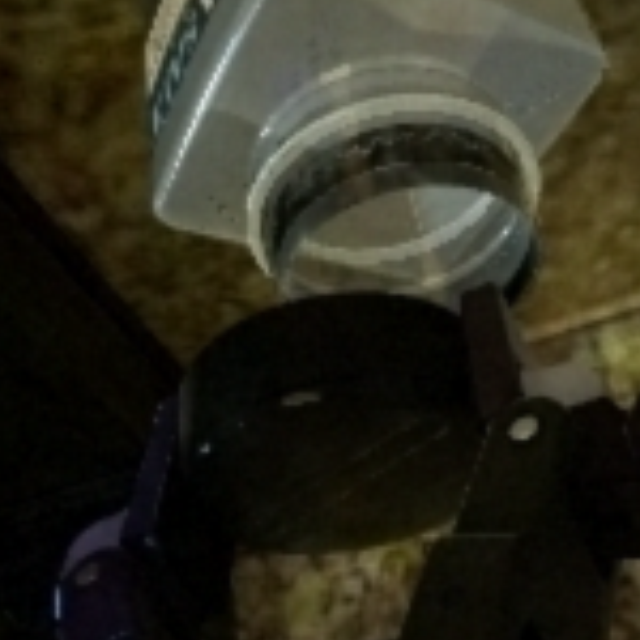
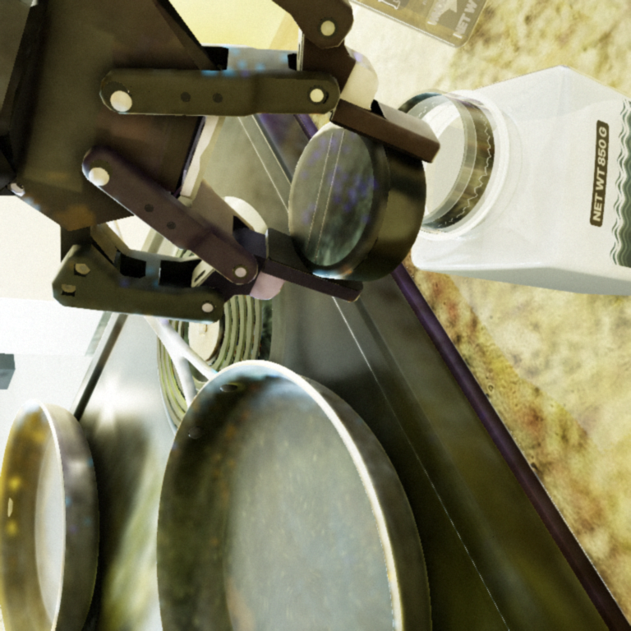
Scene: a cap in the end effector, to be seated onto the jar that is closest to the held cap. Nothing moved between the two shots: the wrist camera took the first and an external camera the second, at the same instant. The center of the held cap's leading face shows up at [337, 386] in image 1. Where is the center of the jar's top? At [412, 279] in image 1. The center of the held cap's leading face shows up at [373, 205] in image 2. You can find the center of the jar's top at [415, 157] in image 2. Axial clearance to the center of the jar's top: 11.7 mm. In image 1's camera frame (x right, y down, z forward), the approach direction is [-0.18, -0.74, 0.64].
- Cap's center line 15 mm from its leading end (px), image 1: [348, 462]
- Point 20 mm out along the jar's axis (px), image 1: [437, 372]
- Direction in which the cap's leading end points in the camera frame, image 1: [-0.15, -0.75, 0.64]
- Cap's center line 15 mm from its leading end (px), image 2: [340, 199]
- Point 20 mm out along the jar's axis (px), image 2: [373, 145]
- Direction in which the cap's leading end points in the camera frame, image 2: [0.82, 0.05, 0.57]
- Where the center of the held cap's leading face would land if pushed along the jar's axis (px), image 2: [397, 210]
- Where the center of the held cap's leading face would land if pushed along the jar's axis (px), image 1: [328, 334]

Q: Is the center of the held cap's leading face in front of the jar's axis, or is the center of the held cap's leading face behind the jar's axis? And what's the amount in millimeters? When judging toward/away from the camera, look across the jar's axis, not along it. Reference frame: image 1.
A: Behind, 10.6 mm

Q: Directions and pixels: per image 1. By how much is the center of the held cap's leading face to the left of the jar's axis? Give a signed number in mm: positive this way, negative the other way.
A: +17.0

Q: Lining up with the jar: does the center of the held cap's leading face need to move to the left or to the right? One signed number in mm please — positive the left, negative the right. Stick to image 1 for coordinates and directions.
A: -17.0

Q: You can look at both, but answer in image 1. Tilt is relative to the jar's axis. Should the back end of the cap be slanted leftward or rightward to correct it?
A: It should be slanted rightward.
